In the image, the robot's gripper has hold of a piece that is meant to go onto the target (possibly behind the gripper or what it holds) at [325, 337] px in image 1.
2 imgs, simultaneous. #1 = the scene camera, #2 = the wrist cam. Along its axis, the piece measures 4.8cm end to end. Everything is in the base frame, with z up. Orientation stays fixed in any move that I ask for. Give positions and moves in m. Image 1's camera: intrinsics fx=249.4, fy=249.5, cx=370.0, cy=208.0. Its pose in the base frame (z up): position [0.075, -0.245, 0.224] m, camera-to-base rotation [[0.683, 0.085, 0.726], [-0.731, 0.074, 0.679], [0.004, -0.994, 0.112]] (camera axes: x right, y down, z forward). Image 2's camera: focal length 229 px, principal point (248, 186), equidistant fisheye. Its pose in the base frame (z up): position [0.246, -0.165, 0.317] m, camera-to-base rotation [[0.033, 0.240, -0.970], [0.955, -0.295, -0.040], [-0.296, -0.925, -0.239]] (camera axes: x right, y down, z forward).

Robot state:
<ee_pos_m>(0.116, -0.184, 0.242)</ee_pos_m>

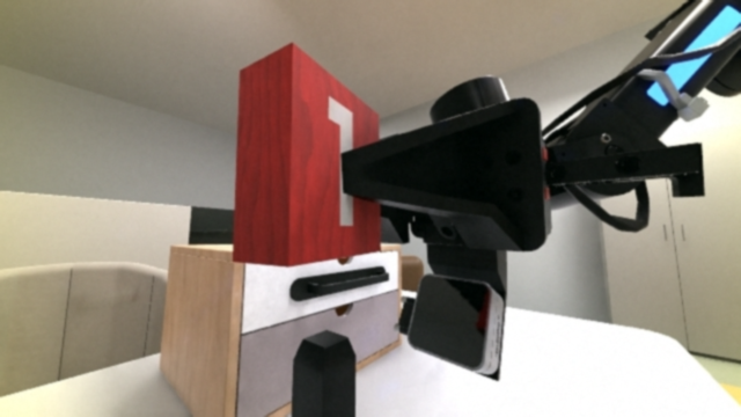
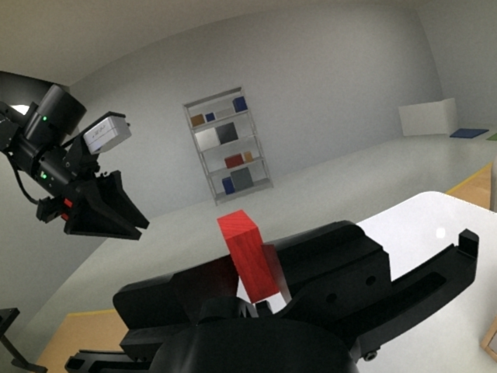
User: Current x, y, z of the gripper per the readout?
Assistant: (0.116, -0.184, 0.242)
